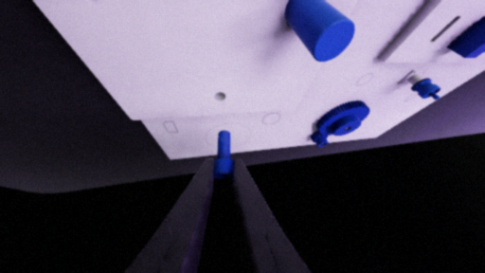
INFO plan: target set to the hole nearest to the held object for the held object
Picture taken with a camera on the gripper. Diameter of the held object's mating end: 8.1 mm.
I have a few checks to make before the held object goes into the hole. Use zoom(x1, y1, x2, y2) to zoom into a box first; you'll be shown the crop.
zoom(140, 40, 260, 160)
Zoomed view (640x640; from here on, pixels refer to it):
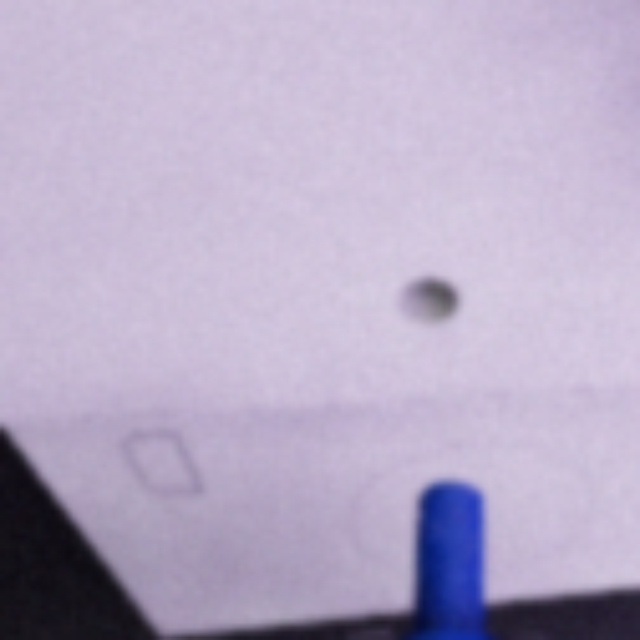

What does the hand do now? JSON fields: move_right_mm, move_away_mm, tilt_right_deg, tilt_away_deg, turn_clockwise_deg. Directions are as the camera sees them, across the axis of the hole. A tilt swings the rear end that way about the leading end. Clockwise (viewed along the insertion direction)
{"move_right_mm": 0.3, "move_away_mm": 2.2, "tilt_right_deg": 7, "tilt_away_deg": 1, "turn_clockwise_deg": 0}
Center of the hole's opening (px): (428, 303)
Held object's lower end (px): (451, 499)
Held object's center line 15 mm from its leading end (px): (449, 608)
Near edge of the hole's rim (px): (425, 279)
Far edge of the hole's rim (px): (431, 325)
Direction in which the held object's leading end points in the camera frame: [-0.05, -0.84, 0.55]
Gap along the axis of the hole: 37.6 mm
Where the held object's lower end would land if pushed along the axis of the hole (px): (424, 292)
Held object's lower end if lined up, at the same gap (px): (455, 509)
